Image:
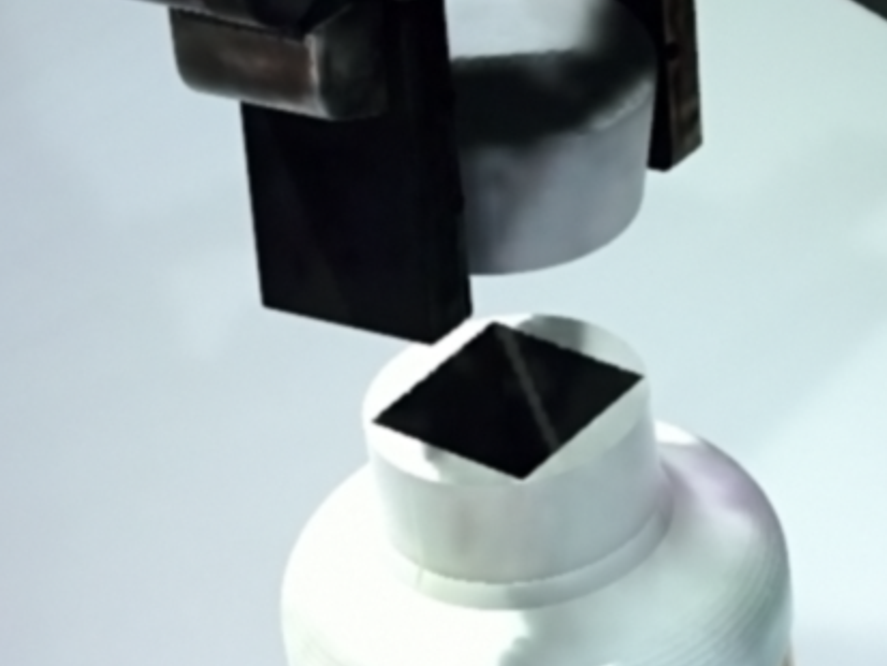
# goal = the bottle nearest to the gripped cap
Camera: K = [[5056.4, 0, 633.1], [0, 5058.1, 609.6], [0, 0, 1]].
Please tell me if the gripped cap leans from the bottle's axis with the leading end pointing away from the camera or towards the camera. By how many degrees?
1° towards

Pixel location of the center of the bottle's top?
(505, 398)

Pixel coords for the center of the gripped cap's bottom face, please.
(454, 172)

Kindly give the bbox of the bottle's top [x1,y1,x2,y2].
[363, 314, 648, 484]

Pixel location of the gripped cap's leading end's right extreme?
(642, 176)

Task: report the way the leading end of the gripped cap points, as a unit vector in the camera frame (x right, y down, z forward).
[-0.09, 0.80, 0.59]

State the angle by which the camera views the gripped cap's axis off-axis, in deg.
59

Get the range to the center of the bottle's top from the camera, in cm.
53.8 cm

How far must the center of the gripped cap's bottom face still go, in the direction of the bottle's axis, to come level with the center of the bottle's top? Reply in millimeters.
29.0 mm

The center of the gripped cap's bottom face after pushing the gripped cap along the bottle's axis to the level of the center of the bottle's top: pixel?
(489, 399)
